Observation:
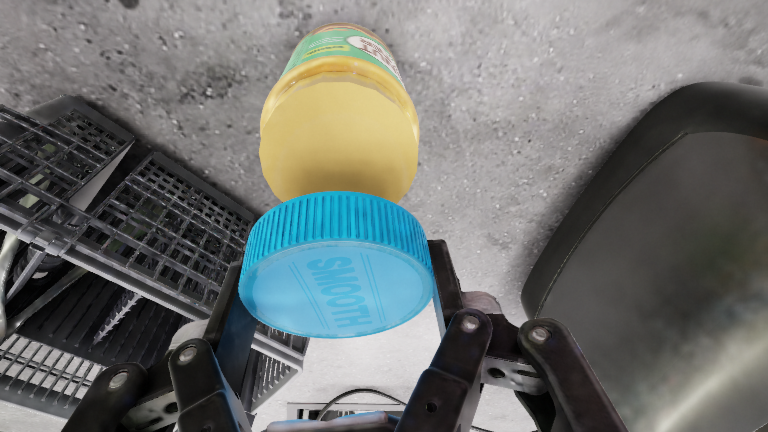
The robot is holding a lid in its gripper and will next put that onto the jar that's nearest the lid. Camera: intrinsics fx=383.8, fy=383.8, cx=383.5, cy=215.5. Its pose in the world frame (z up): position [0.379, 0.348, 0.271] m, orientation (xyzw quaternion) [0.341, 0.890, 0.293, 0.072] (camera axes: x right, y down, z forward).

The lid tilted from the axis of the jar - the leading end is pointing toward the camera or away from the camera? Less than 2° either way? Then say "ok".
toward

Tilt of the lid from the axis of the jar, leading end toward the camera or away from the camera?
toward

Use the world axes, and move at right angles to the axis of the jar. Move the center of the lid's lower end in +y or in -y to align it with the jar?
-y

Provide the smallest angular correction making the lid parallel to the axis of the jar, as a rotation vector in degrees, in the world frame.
[10, -9, 0]

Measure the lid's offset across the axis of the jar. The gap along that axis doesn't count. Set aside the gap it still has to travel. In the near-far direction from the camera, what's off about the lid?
It's too far from the camera.

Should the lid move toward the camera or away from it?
toward

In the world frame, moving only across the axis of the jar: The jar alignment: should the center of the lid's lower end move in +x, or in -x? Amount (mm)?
19.4 mm -x

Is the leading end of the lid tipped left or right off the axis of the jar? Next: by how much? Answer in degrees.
1° left

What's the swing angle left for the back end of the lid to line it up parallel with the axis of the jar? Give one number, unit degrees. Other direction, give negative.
1
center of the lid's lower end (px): [339, 253]
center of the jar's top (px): [340, 161]
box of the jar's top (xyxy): [258, 81, 418, 225]
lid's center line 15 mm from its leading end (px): [339, 285]
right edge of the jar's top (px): [418, 166]
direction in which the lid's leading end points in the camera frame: [-0.07, -0.75, 0.66]
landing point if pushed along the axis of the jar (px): [340, 216]
